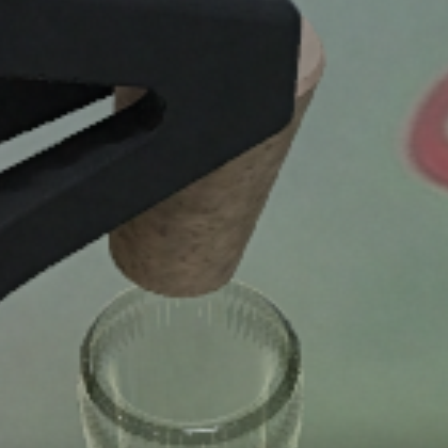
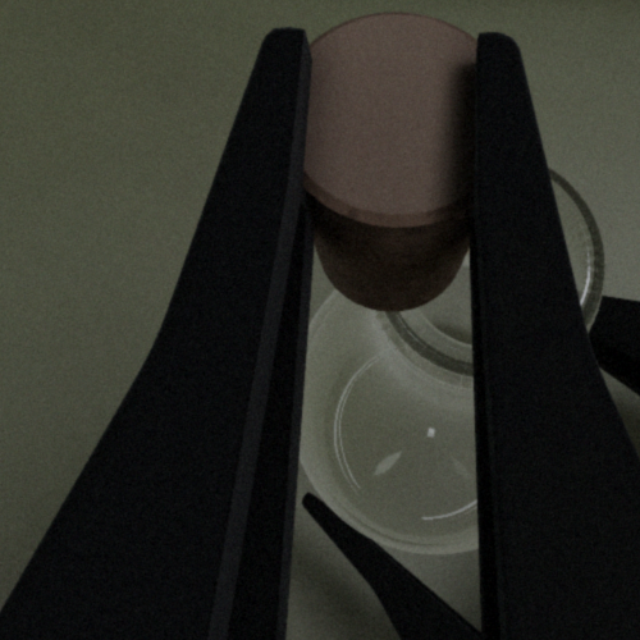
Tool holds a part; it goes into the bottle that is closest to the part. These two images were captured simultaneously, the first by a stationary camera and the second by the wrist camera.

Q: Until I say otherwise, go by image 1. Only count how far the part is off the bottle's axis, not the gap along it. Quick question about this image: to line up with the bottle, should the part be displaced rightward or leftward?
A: It should be displaced rightward.
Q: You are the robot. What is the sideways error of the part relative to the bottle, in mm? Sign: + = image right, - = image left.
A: -1.7 mm
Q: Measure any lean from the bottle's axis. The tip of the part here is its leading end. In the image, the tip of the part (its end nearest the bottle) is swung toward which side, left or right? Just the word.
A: left
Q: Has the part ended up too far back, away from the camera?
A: Yes
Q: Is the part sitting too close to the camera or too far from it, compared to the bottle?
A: Too far
